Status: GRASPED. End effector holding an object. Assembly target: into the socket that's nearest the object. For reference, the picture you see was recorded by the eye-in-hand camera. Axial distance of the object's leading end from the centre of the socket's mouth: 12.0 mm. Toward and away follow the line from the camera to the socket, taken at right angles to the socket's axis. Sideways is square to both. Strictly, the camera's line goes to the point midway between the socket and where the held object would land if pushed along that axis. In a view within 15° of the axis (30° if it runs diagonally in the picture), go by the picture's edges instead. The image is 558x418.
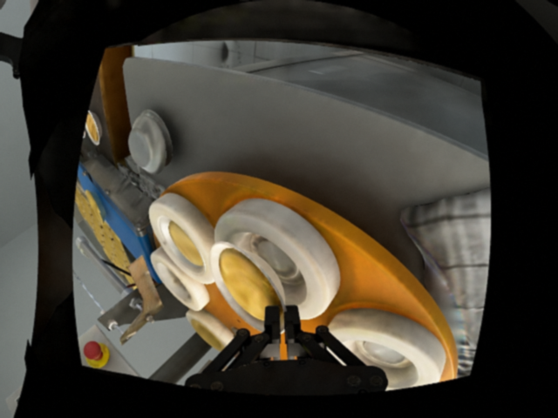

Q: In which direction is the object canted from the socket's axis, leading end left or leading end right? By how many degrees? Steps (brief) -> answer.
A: Leading end at [259, 280]
10 mm back along its center line: [248, 288]
If it were straight, that would be at [250, 289]
The difference has a component of 1.9 px left
At about 1.48 px/mm, that's 1.9 / 1.48 = 1.3 mm
Its tail end leans asin(1.3 / 10) = 7° that way, so its leading end points right
Answer: 7° right
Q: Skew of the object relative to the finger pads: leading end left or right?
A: right
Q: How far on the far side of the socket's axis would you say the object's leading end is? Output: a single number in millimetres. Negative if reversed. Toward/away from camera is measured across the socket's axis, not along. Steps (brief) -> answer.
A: Leading end at [259, 280], socket at [265, 272]
Gap along the axis ≈ 12.0 mm
Pushed straight in, it lands at [269, 269]
Its miss has a component of 4.6 px toward the camera
Scale that way ≈ 0.69 px/mm
Offset = 4.6 / 0.69 = 6.7 mm
Answer: -6.7
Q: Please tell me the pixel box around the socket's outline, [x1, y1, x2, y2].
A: [229, 232, 306, 306]
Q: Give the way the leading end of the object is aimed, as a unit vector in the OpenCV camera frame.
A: [0.66, -0.39, 0.64]
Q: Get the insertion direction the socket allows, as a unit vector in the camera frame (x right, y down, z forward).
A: [0.57, -0.50, 0.65]
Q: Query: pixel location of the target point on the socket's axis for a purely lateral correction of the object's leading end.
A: [255, 282]
